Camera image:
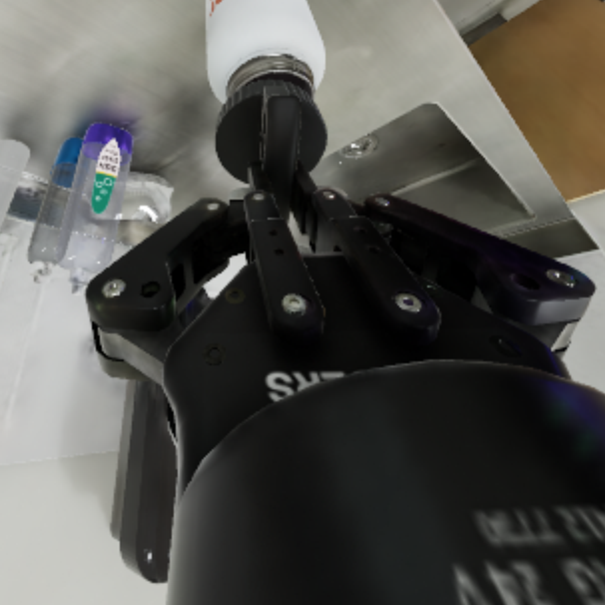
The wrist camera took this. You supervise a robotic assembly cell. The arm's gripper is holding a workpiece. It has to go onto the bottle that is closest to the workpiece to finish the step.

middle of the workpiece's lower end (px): [267, 128]
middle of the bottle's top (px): [272, 104]
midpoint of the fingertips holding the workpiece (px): [273, 176]
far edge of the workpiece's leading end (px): [275, 169]
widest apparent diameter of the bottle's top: 86 px
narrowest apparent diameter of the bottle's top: 59 px
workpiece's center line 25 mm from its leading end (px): [271, 148]
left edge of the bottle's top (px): [230, 112]
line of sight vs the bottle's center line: 46 degrees
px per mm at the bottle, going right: 1.4
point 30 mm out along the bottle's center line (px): [278, 137]
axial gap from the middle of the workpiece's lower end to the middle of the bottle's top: 21.6 mm
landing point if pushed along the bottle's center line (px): [263, 105]

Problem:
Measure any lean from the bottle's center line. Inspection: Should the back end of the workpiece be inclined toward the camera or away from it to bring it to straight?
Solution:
The back end should be inclined 21° away from the camera.

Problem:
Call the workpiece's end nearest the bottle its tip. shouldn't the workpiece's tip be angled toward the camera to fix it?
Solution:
yes

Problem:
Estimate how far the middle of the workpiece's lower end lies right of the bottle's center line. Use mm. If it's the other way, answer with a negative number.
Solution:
-6.1

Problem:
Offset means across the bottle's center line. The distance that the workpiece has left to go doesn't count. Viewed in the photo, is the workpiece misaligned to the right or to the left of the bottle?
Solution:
Left
